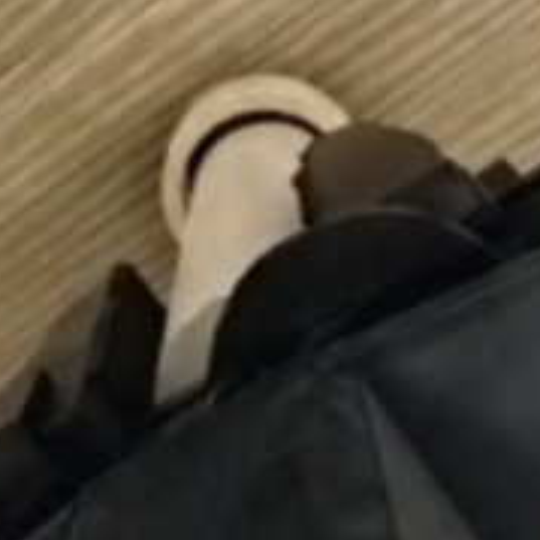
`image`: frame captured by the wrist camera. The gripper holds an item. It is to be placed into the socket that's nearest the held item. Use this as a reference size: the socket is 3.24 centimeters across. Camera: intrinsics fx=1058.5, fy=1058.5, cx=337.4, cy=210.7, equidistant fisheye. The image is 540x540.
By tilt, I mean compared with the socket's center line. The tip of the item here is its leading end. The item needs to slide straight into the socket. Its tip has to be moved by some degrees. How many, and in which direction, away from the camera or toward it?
3.5 degrees, toward the camera.
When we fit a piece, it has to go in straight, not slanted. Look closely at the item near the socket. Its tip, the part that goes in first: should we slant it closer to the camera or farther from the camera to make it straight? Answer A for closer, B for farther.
A
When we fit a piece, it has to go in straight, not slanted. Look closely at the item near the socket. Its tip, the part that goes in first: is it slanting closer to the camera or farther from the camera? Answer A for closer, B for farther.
B
